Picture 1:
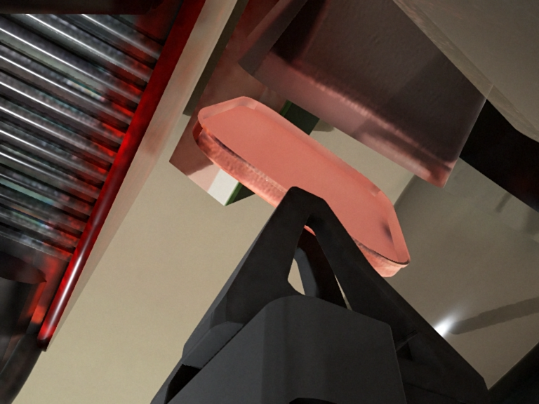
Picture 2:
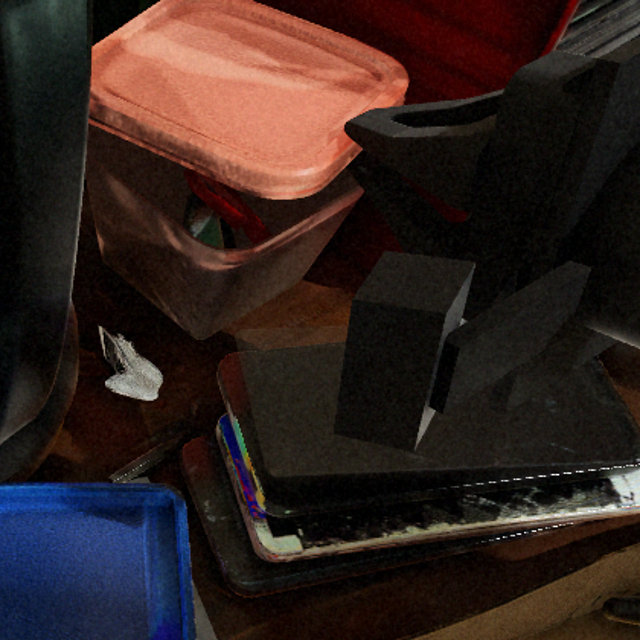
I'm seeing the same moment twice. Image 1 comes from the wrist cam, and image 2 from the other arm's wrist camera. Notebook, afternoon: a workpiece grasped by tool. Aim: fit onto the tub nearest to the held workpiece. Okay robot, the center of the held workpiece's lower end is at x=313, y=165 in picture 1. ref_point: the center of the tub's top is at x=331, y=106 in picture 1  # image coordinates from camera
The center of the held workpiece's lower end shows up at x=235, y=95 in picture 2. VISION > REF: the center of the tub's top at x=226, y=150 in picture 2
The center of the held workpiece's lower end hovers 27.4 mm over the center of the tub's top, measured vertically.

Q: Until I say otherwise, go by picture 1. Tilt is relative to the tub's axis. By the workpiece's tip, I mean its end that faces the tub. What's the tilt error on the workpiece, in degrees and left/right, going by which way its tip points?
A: 3.3° right
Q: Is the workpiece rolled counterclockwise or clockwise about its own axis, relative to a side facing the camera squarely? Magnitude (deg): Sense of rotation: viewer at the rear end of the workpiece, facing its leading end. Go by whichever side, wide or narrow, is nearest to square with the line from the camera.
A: 4.5 deg clockwise
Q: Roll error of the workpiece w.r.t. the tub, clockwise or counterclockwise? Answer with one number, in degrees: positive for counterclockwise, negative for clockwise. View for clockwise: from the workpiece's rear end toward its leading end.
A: 15.0
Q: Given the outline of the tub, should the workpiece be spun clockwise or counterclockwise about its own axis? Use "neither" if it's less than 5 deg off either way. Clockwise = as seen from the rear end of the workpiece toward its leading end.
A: clockwise
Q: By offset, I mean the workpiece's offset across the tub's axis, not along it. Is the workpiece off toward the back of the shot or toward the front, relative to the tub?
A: Toward the front
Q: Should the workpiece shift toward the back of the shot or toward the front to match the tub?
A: Toward the back
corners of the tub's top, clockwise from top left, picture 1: x=241, y=40, x=382, y=126, x=461, y=201, x=234, y=68
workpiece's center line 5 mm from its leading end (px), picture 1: x=307, y=172
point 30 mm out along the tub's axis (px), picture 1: x=297, y=159
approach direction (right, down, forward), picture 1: [0.50, -0.78, -0.37]
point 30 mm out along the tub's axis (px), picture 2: x=243, y=76
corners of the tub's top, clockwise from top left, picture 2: x=59, y=136, x=226, y=55, x=399, y=165, x=226, y=266
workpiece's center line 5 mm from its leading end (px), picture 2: x=238, y=81
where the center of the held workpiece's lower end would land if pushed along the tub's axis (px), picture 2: x=220, y=162
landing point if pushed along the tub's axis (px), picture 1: x=346, y=116
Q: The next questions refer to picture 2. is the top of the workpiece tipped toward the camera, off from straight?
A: no
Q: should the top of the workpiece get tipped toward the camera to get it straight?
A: yes
